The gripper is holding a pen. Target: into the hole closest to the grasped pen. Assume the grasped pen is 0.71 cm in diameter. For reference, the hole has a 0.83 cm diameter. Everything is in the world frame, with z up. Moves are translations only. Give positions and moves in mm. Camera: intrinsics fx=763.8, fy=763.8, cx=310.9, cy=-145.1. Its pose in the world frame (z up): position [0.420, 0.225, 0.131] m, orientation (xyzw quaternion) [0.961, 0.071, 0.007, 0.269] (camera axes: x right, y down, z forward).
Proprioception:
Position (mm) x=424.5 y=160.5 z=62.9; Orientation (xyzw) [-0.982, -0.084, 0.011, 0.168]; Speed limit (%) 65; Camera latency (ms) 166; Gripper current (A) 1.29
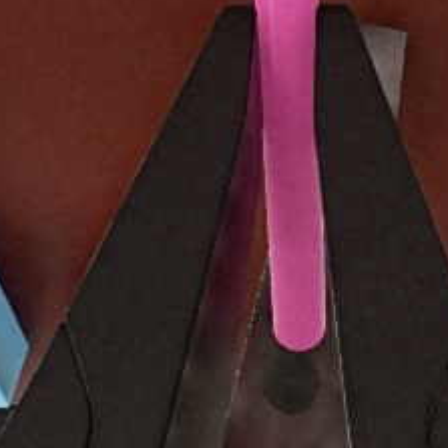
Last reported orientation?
[-0.982, -0.084, 0.011, 0.168]
